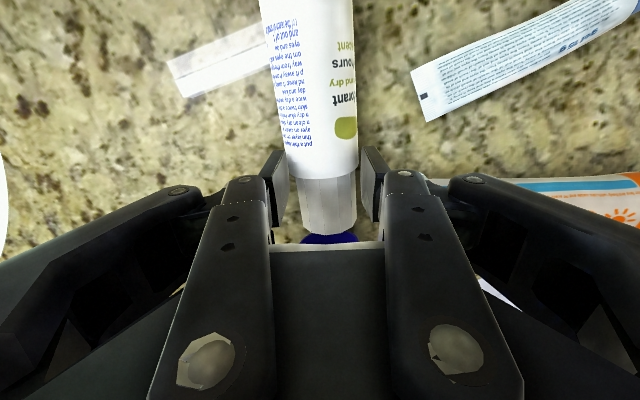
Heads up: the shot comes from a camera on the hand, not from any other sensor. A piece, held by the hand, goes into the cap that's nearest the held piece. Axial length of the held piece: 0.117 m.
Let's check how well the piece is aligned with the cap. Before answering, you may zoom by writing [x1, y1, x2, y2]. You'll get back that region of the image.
[150, 50, 460, 360]
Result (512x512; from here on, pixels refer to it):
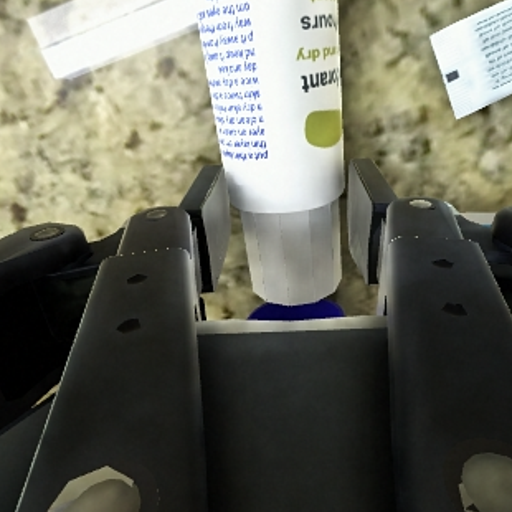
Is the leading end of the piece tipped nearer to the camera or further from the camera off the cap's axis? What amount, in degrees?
9° further
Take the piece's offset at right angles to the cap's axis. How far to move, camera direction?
3.9 mm toward the camera.
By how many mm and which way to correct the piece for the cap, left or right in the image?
2.5 mm left
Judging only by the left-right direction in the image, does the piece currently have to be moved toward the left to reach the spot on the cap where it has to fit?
Yes
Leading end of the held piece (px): [296, 278]
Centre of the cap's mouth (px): [293, 318]
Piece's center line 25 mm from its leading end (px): [289, 215]
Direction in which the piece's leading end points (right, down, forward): [0.11, 0.88, 0.47]
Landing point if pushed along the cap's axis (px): [299, 313]
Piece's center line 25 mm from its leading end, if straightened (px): [288, 211]
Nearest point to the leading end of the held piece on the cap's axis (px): [289, 283]
